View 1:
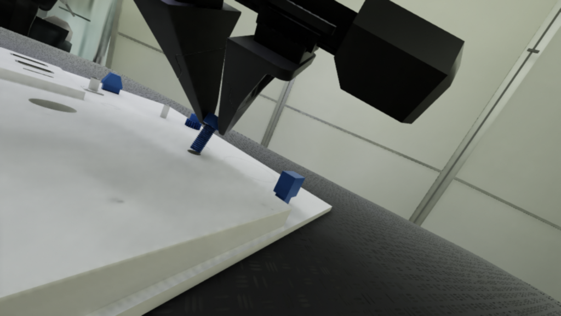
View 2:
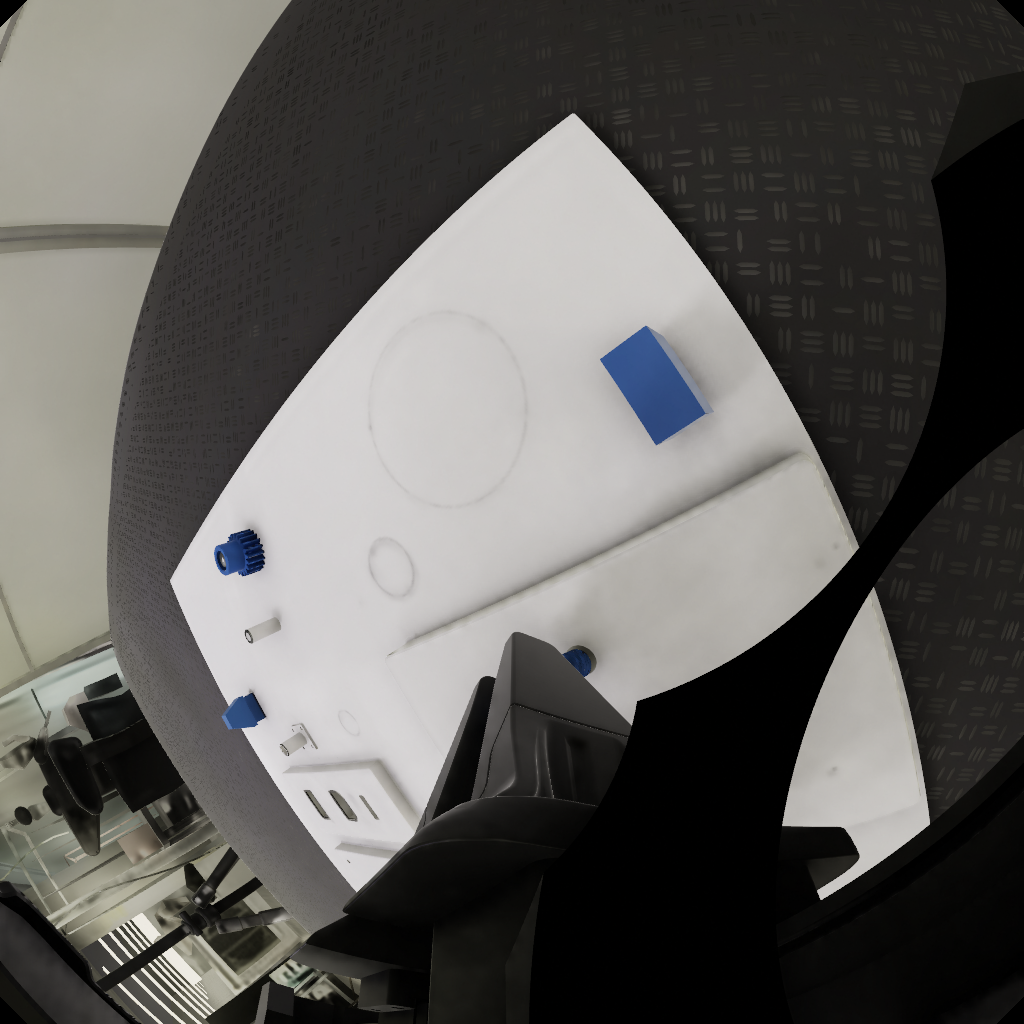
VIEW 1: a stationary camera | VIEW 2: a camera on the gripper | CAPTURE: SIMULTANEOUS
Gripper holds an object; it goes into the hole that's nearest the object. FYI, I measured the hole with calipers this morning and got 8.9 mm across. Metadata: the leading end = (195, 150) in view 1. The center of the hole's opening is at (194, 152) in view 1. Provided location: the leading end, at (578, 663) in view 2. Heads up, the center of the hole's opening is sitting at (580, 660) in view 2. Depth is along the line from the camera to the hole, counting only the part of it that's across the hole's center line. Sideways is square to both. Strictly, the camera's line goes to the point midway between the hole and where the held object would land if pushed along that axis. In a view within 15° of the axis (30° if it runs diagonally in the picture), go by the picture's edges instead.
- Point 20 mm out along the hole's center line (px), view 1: (204, 126)
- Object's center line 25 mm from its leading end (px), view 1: (215, 120)
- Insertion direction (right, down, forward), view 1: [-0.42, 0.90, 0.13]
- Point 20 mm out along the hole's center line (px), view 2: (549, 698)
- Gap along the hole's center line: 1.7 mm
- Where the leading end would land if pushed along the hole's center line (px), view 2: (580, 660)
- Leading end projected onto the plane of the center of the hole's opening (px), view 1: (194, 152)
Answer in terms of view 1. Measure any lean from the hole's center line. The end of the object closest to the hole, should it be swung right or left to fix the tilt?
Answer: It should be swung right.
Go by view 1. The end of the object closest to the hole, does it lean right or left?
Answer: It leans left.
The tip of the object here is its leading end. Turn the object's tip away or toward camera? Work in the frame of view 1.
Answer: away
